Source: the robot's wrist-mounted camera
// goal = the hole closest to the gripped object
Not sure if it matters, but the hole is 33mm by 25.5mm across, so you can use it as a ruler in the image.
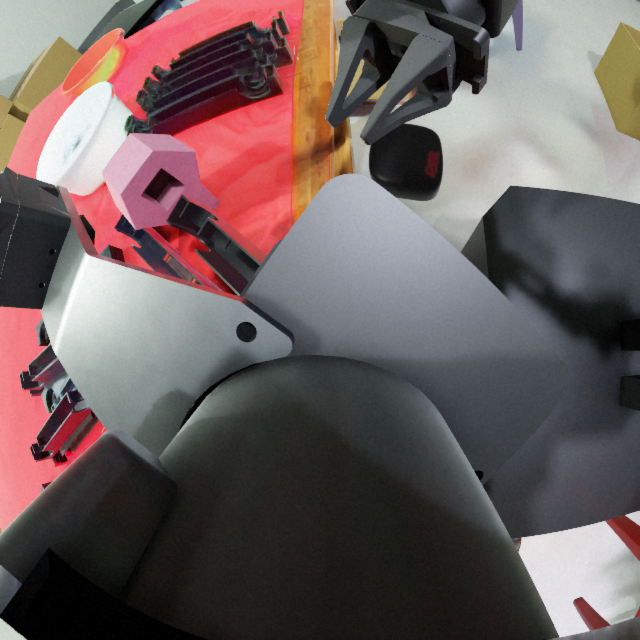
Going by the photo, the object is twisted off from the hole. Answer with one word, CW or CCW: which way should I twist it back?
CW

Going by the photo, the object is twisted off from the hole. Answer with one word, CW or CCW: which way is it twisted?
CCW

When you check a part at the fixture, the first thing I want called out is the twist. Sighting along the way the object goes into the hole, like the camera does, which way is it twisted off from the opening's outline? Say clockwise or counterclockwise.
counterclockwise

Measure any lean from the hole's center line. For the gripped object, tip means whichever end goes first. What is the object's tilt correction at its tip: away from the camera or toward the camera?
The tip needs 5° toward the camera.

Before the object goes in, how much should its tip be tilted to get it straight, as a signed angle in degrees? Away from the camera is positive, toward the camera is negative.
-5°

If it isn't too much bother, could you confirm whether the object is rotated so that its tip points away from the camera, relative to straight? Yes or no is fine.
Yes

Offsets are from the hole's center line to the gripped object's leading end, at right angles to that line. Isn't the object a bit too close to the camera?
No

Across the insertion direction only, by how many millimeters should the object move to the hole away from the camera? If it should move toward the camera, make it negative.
-2.4 mm
